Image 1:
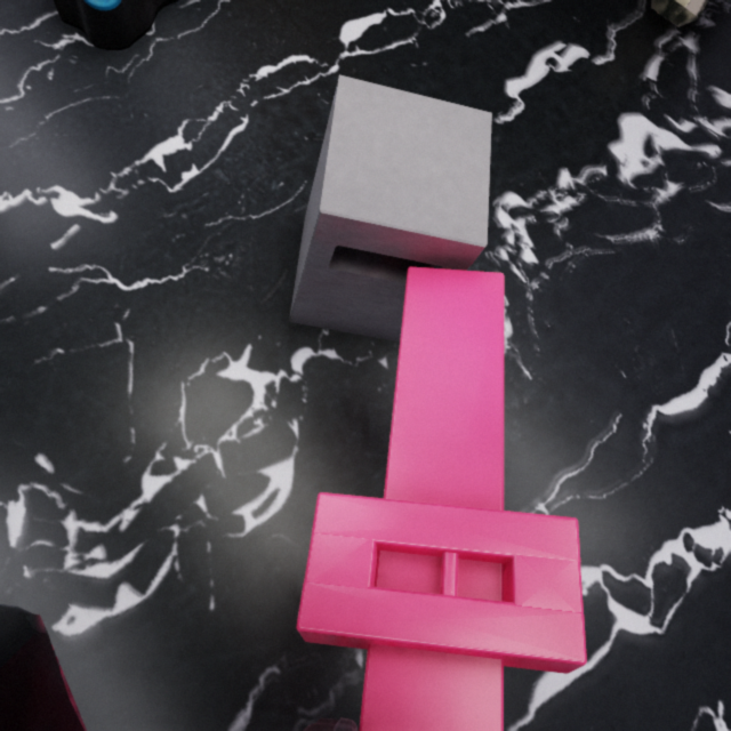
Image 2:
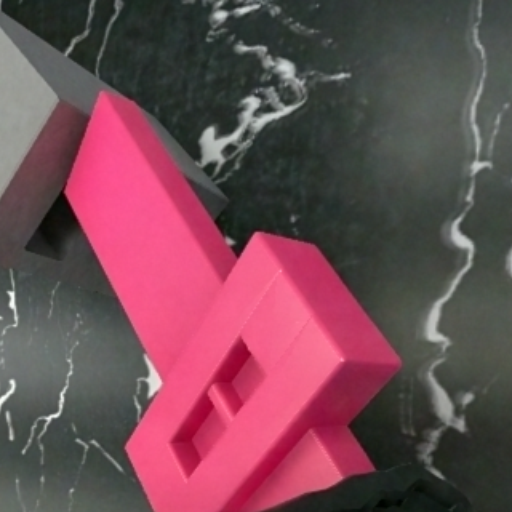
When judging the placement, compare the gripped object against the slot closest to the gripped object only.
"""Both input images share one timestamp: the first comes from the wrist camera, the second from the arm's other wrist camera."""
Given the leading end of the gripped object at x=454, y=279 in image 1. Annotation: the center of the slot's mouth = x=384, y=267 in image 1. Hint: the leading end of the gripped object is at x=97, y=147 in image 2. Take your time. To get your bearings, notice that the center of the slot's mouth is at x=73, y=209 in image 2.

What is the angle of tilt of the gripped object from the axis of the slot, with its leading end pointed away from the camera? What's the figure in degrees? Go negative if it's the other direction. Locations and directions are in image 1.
+11
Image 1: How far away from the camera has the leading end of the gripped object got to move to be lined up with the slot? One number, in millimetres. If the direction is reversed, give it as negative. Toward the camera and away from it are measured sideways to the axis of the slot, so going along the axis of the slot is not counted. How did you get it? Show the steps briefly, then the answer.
Image 1: leading end at x=454, y=279, slot at x=384, y=267
Image 2: leading end at x=97, y=147, slot at x=73, y=209
Let g be the gap along the axis, d the offset away from image 1's camera, and s the offset to the right in image 1
s ≈ 19.0 mm
In image 1 it looks 1.2 mm out along the axis: 0.87 g + 0.49 d - 0.03 s = 1.2
In image 2 it looks 12.9 mm across the axis (right is positive): 0.62 d + 0.79 s = 12.9
Solving: g = 4.0 mm, d = -3.4 mm
So: +3.4
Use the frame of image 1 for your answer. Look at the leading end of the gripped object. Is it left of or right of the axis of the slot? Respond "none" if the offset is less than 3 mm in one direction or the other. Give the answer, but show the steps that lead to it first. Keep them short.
Leading end at x=454, y=279, slot at x=384, y=267
Gap along the axis ≈ 4.0 mm
Pushed straight in, it lands at x=455, y=265
Its miss has a component of 70.2 px right
Scale that way ≈ 3.69 px/mm
Offset = 70.2 / 3.69 = 19.0 mm
So: Right
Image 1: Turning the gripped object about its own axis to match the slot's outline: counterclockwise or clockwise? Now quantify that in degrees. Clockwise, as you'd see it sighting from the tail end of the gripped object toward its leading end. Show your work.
Across its leading end, its midline runs from x=407, y=275 to x=502, y=282
Matched to the slot, that would run from x=409, y=267 to x=498, y=290
So it's rolled about 16° counterclockwise
So: Clockwise, 16 deg
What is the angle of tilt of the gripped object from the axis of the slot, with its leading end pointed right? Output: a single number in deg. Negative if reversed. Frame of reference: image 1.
+1
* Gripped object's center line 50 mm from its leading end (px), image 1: x=445, y=451
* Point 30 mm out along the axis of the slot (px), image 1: x=374, y=369
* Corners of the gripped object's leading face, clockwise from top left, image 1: x=407, y=265, x=504, y=271, x=499, y=292, x=407, y=285
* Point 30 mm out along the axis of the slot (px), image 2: x=137, y=291
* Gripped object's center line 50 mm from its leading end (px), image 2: x=185, y=299
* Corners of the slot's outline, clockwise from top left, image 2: x=87, y=149, x=125, y=170, x=62, y=261, x=22, y=249
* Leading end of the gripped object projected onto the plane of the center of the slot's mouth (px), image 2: x=88, y=137
